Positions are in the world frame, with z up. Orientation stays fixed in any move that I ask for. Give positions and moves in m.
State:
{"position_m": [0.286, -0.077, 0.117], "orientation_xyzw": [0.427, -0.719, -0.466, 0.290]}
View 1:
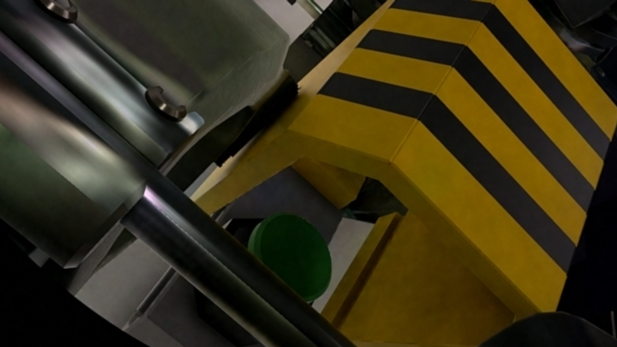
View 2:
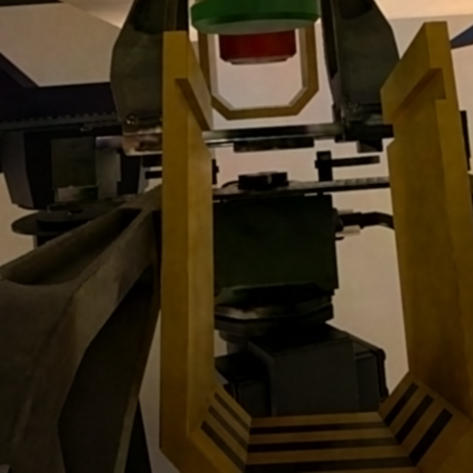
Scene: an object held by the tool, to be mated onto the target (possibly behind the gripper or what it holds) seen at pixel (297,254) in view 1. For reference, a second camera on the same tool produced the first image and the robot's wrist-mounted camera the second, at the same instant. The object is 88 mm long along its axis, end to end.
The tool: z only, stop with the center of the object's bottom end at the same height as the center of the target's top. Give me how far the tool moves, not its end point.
[0.000, 0.000, -0.010]
